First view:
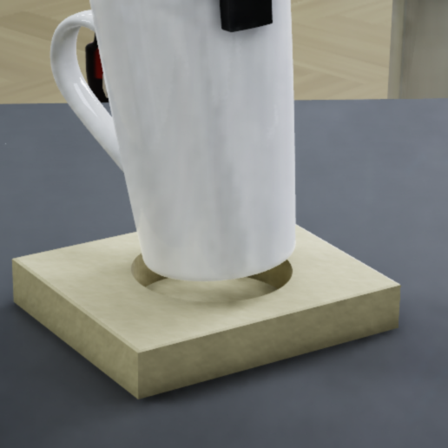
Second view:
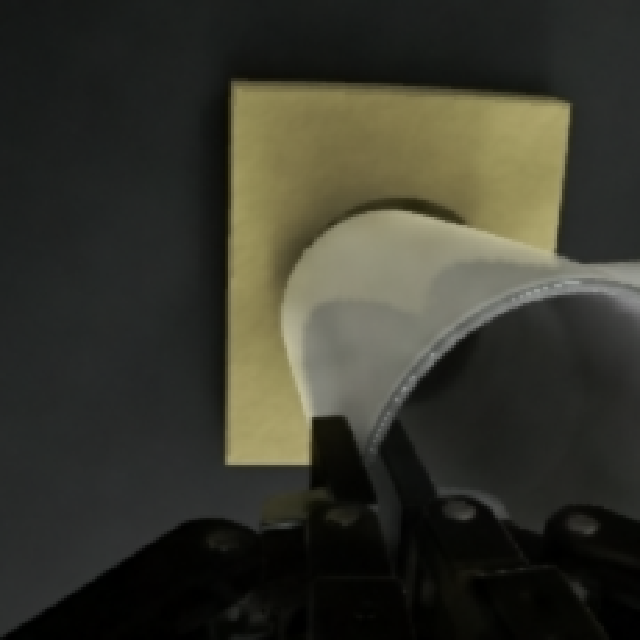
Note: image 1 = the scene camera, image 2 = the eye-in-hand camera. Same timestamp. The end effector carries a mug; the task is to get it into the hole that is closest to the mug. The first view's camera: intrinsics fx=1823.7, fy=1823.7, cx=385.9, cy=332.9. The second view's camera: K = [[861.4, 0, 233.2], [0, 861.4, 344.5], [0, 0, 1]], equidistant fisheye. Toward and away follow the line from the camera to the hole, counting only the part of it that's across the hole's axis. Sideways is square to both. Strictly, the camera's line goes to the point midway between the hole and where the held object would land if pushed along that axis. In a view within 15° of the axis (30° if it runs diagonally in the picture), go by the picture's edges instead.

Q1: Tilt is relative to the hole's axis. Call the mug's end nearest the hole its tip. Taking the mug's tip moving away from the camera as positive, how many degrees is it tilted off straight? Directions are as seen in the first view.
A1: -2°
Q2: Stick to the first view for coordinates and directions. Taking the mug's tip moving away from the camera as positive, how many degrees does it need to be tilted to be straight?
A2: 2°
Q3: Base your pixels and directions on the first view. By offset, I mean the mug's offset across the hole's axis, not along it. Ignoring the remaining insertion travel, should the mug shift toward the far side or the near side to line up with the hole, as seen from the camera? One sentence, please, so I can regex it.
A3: It should shift toward the far side.
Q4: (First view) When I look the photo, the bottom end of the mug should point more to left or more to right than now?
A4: left
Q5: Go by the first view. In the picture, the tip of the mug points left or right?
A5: right
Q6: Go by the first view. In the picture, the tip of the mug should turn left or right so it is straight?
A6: left
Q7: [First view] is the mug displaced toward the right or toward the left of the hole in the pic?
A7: toward the right
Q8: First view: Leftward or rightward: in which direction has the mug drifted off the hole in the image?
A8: Rightward
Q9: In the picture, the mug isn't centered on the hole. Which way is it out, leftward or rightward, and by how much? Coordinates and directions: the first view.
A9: Rightward, 3.4 mm
